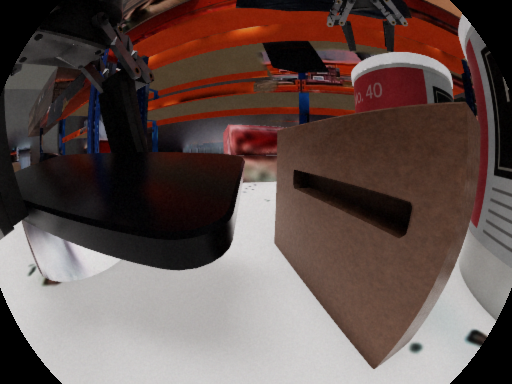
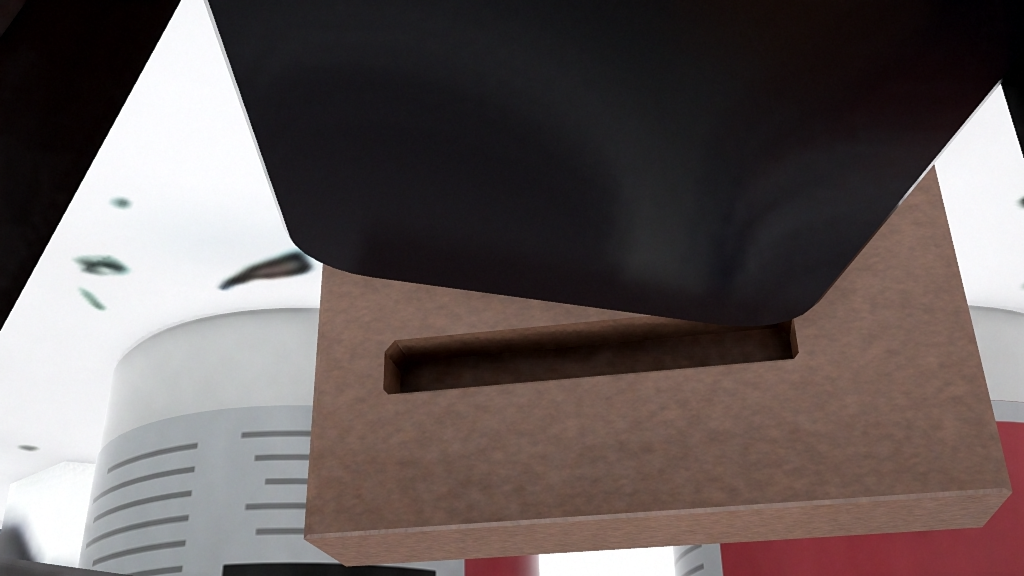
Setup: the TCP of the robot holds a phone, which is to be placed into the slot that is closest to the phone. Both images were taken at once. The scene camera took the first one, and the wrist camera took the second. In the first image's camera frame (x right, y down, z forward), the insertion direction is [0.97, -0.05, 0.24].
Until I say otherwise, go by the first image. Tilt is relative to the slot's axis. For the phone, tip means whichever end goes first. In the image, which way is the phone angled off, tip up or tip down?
Tip down
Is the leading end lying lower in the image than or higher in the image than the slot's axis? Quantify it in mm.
Higher, 3.6 mm
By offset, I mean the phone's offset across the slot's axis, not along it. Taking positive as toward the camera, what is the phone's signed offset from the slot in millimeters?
+2.0 mm
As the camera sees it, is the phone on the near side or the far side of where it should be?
the near side
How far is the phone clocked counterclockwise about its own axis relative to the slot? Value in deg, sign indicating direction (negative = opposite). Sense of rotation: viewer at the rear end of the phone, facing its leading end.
-9
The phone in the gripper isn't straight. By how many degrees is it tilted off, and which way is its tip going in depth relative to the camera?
12°, tip toward the camera
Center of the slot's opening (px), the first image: [331, 192]
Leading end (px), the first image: [241, 187]
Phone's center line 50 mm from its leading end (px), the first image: [121, 179]
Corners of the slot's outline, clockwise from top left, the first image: [293, 169], [413, 203], [404, 241], [292, 187]
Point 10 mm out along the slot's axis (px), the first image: [312, 193]
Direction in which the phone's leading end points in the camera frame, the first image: [1.00, 0.07, 0.03]
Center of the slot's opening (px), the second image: [583, 349]
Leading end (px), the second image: [545, 275]
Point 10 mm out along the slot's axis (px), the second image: [576, 327]
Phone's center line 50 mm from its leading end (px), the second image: [580, 95]
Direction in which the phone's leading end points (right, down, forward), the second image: [-0.05, 0.39, 0.92]
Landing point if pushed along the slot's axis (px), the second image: [578, 369]
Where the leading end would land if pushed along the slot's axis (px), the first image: [334, 183]
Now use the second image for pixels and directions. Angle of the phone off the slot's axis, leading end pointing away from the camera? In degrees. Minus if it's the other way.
7
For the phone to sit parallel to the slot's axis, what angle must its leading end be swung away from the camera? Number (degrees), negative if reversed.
-7
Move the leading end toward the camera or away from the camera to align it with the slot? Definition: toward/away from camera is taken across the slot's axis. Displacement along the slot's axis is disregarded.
Away
